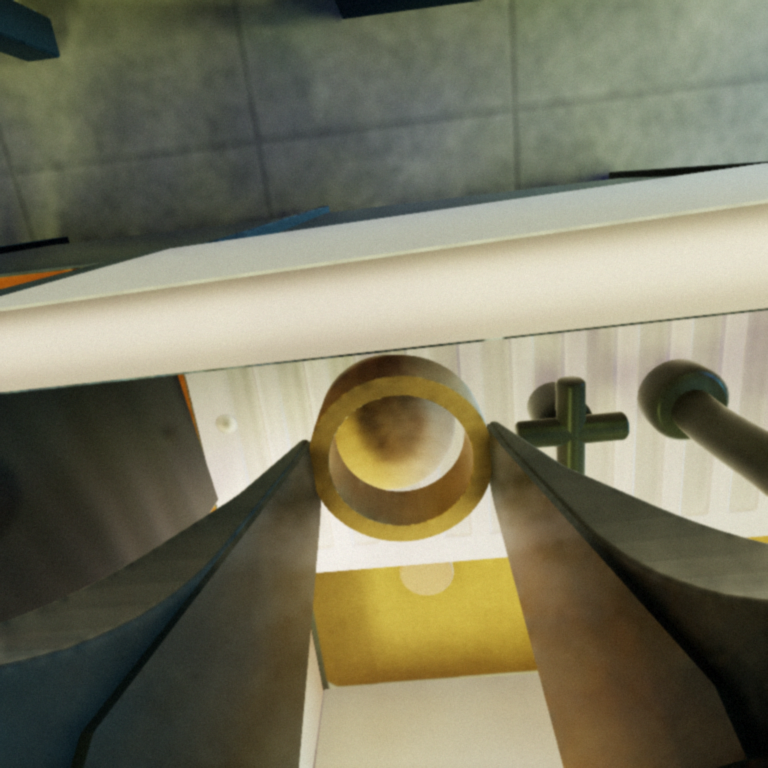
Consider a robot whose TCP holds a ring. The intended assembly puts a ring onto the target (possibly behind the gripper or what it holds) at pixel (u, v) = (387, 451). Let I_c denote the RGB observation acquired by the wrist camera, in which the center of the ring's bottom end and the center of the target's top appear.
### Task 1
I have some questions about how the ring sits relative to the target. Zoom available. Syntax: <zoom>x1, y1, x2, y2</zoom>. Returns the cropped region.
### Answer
<zoom>270, 270, 550, 550</zoom>
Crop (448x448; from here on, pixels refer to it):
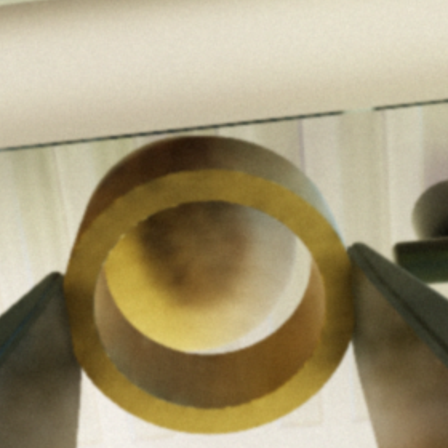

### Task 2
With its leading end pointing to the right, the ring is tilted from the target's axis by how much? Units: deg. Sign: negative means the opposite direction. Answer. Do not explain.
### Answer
-0.2

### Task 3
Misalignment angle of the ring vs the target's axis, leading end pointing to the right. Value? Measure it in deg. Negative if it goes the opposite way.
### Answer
-0.2

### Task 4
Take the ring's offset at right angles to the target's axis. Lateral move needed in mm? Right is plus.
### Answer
-3.3 mm

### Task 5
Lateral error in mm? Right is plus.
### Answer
3.3 mm

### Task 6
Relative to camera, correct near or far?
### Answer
Far

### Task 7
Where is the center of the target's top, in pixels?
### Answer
(187, 290)

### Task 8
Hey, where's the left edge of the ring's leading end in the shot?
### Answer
(75, 263)

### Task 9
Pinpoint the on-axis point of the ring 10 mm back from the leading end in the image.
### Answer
(208, 291)

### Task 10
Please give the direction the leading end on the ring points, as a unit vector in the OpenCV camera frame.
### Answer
[0.01, -0.33, 0.94]

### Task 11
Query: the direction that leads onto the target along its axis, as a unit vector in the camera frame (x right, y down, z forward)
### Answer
[0.01, -0.33, 0.94]

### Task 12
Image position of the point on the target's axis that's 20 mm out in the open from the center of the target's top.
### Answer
(186, 350)

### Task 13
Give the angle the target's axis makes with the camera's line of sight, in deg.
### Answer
26.3

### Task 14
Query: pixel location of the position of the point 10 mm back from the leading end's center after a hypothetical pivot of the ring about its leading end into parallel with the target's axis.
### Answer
(208, 292)

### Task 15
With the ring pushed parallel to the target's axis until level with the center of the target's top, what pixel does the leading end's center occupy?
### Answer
(206, 238)

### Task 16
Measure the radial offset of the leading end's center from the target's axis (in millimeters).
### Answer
10.0
